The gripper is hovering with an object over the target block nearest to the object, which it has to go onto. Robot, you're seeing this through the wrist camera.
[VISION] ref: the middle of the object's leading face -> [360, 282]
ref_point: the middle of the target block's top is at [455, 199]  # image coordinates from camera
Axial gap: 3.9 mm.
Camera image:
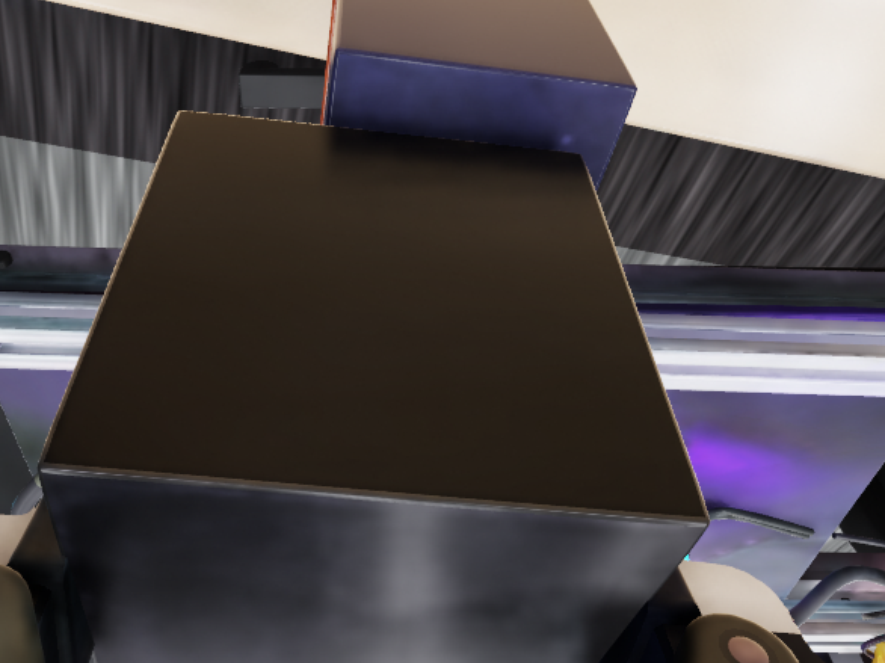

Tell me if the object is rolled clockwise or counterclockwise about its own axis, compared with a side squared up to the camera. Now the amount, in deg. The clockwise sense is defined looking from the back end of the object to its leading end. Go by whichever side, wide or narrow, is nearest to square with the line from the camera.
clockwise, 6 degrees

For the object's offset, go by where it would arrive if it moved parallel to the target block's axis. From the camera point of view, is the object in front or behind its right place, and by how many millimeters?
Behind, 15 mm

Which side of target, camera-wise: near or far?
Far.

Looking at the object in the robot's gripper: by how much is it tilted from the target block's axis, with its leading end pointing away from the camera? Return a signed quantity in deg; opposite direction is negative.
-1

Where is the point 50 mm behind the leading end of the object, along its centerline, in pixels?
[355, 516]

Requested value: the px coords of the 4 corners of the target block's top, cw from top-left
[326, 53], [640, 88], [553, 312], [306, 289]

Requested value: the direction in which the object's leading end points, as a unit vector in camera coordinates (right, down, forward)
[0.02, -0.68, 0.73]

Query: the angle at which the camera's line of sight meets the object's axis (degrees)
41 degrees

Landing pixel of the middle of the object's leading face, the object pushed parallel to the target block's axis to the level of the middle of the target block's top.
[360, 269]

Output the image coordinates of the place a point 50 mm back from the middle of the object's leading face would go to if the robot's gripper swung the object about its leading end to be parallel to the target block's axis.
[355, 513]

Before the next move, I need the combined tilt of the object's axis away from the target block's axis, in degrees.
1 degree
